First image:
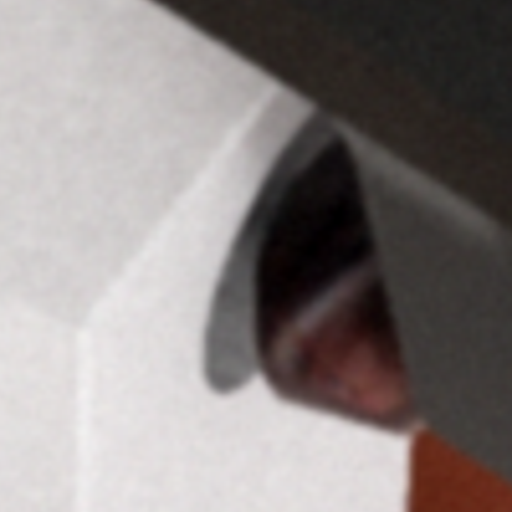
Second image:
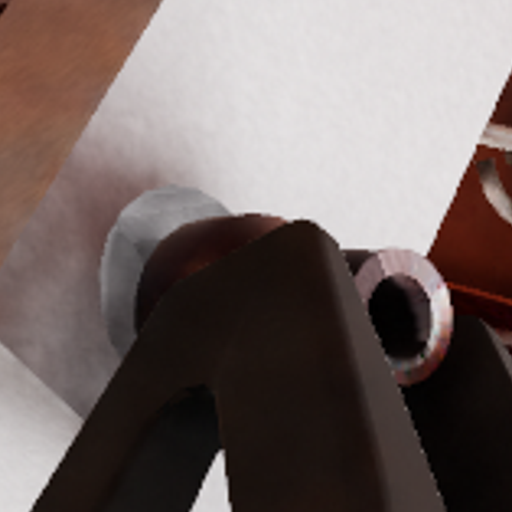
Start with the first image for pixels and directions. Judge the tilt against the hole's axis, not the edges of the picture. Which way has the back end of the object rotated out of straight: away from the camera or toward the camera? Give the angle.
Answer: Toward the camera, 5°
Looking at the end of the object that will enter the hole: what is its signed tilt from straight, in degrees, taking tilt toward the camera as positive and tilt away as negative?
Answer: -5°
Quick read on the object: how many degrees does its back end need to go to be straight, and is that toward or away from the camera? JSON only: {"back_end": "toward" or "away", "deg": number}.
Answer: {"back_end": "away", "deg": 5}
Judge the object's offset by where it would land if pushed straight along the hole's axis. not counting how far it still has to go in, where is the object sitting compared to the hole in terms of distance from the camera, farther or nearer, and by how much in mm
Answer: nearer, 2 mm
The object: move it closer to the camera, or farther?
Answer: Farther
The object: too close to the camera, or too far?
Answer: Too close
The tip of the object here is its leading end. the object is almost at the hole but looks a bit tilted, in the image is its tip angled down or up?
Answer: its tip is angled down.
